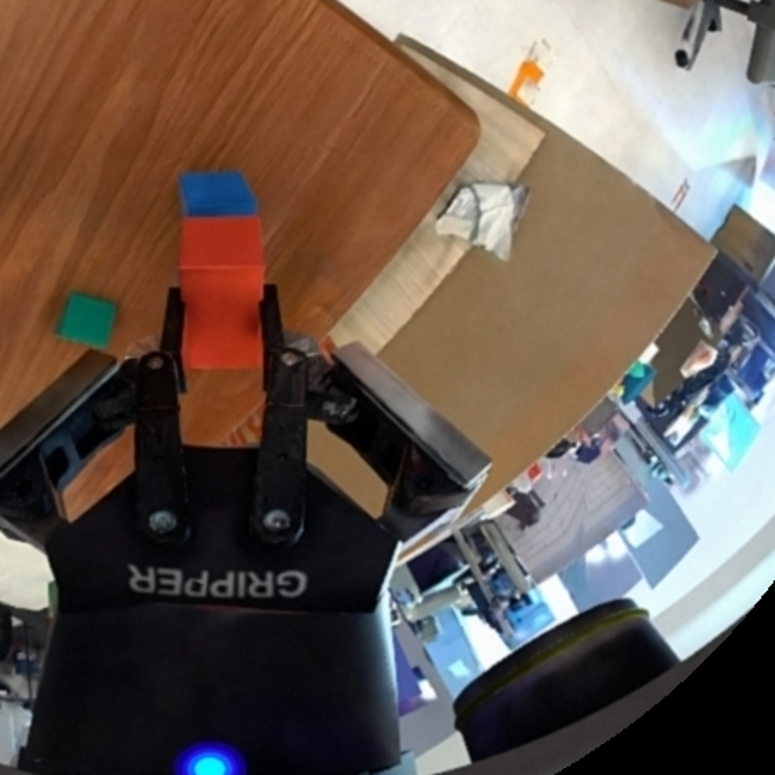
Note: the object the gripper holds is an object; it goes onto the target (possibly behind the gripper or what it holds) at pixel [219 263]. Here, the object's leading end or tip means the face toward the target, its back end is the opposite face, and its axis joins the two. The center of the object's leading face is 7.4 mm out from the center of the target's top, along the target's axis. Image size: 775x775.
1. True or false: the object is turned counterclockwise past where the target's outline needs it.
True

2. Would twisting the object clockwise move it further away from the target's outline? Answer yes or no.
No

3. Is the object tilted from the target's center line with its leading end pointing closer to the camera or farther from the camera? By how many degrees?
closer, 1°

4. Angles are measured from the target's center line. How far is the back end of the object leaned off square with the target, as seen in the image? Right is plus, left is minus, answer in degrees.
-13°
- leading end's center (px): (222, 271)
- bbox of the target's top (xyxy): [185, 202, 258, 316]
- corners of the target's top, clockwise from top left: (189, 207), (258, 202), (245, 310), (185, 316)
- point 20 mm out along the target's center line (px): (230, 293)
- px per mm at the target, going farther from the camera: 1.7
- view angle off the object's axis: 44°
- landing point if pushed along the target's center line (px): (219, 260)
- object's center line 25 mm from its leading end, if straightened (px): (236, 311)
